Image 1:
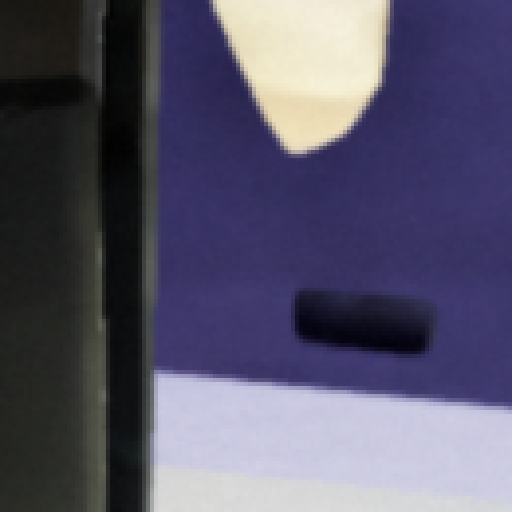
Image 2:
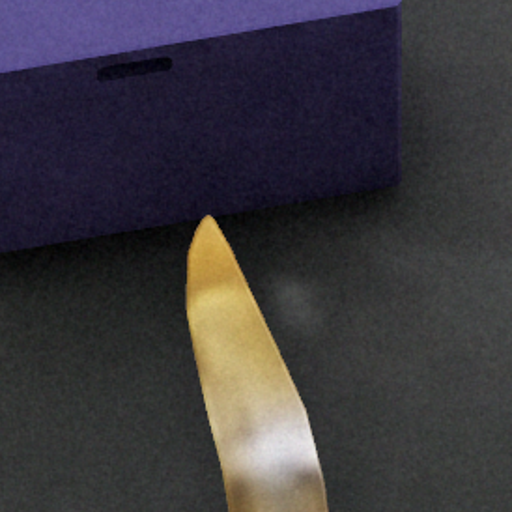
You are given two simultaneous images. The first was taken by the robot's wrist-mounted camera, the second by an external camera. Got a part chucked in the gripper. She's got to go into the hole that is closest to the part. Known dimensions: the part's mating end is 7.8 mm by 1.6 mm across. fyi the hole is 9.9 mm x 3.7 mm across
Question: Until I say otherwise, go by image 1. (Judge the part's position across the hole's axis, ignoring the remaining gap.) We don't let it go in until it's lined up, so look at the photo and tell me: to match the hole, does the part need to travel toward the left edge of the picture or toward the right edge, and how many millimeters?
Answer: Toward the right edge, 6.2 mm
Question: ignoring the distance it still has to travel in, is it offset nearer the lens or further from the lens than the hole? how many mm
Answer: further from the lens, 3.2 mm
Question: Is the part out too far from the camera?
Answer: Yes
